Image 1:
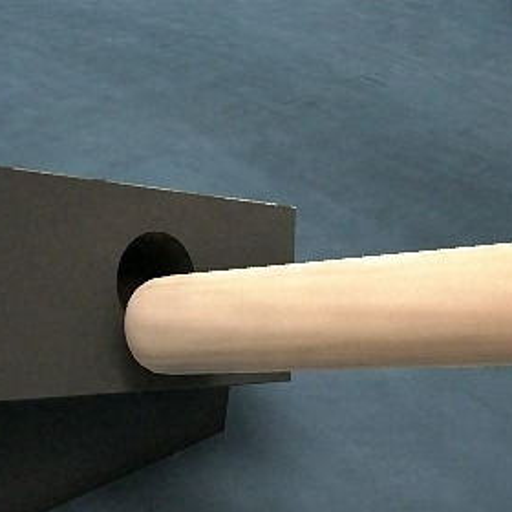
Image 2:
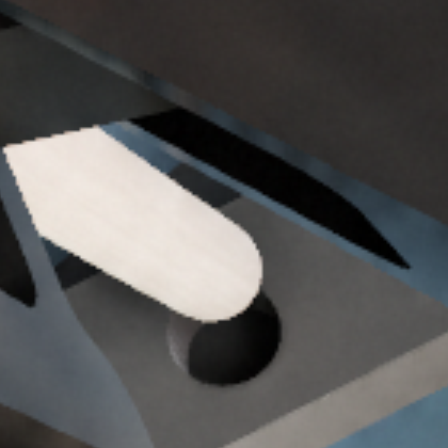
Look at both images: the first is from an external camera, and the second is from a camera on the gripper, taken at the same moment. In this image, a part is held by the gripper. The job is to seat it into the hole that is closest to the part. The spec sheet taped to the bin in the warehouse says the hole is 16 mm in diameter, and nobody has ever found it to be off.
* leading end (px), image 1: x=150, y=326
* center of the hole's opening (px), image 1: x=157, y=282
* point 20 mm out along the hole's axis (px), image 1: x=249, y=283
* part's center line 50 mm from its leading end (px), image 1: x=462, y=306
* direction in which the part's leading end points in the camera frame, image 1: [-0.84, 0.05, 0.54]
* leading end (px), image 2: x=216, y=273
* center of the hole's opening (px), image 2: x=223, y=330
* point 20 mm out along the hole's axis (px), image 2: x=188, y=275
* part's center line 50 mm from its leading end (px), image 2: x=78, y=175
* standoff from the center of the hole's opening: 2.5 mm
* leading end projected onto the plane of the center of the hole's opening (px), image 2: x=220, y=280
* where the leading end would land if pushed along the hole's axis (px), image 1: x=140, y=325

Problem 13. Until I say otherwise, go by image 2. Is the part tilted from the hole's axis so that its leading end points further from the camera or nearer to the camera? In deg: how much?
further, 4.8 degrees

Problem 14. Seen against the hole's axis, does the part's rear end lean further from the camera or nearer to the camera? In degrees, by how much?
nearer, 4.8 degrees

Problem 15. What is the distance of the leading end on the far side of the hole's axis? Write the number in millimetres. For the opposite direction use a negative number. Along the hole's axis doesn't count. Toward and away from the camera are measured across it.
6.8

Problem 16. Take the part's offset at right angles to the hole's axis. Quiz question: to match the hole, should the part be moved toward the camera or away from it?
Toward it

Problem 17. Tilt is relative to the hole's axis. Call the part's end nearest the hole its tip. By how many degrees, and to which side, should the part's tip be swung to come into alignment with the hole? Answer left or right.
9.6 degrees, left
